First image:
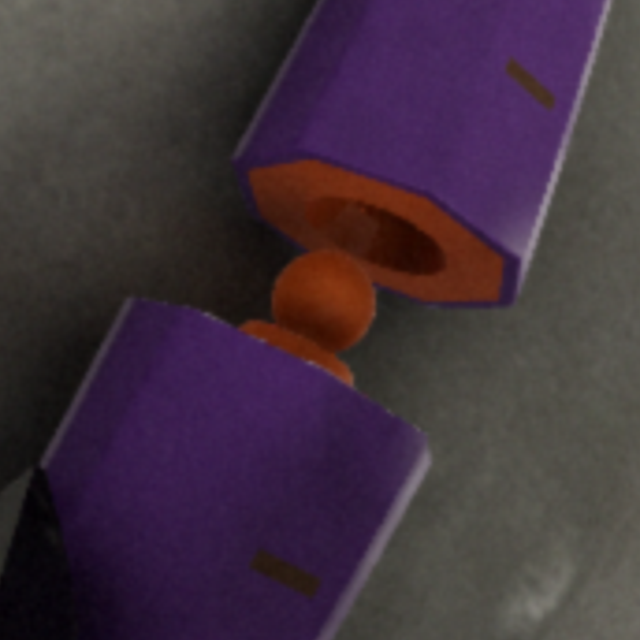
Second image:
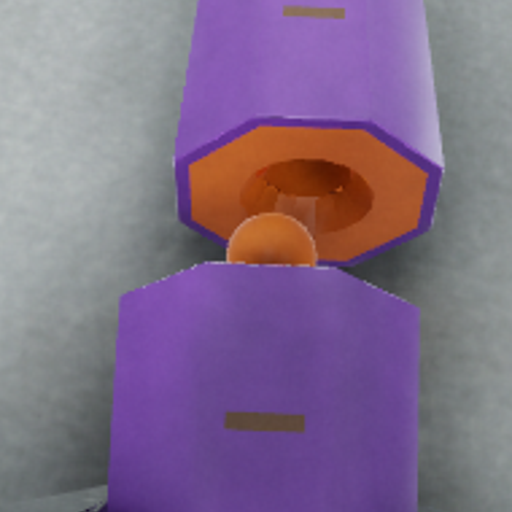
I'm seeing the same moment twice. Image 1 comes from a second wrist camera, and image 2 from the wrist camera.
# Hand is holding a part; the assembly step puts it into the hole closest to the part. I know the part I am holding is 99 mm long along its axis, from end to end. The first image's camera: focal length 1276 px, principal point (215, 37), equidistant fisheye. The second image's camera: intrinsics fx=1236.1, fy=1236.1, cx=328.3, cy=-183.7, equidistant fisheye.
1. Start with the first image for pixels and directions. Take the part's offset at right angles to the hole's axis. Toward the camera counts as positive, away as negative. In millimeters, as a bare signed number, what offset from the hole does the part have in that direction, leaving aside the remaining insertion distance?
4.9
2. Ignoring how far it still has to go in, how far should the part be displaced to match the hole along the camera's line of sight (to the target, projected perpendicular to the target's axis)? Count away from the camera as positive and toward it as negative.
+4.9 mm
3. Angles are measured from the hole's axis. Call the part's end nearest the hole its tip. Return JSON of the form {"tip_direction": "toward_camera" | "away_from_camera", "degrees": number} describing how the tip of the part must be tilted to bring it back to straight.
{"tip_direction": "away_from_camera", "degrees": 4}
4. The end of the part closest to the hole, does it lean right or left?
It leans right.
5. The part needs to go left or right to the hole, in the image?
Right
